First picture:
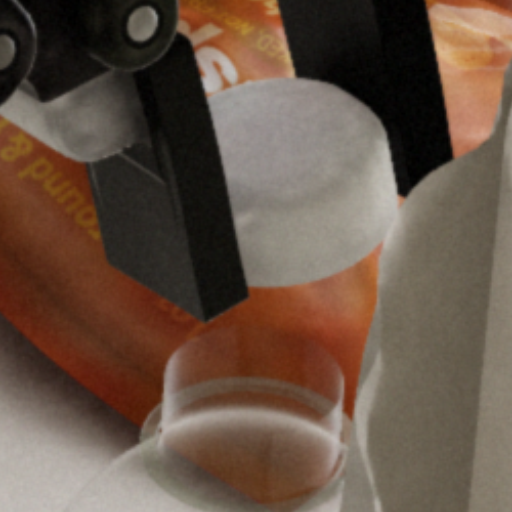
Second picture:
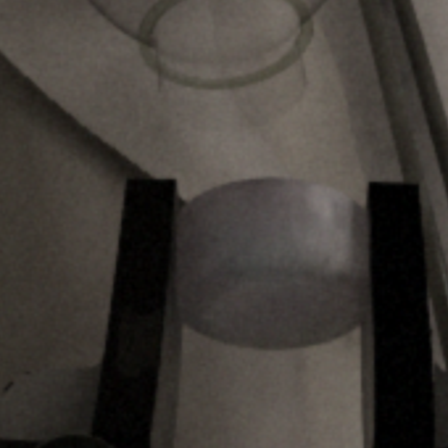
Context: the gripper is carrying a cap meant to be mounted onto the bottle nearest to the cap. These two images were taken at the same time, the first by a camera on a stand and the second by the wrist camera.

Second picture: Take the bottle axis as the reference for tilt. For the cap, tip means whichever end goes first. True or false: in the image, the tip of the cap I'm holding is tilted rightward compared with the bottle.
True
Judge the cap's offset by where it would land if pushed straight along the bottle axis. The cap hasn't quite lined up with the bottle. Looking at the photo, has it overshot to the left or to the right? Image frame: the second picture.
It has overshot to the right.
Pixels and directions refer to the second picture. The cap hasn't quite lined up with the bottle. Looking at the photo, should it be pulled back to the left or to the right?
It should be pulled back to the left.
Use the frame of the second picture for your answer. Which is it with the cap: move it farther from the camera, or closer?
Move it closer to the camera, 1 mm.
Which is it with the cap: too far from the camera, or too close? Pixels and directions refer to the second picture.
Too far from the camera, 1 mm.
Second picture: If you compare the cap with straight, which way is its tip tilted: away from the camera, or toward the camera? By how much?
Away from the camera, 6 degrees
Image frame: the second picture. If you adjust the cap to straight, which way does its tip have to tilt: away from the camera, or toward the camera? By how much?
Toward the camera, 6 degrees
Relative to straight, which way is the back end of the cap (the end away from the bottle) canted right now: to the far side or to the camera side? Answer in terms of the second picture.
Camera side
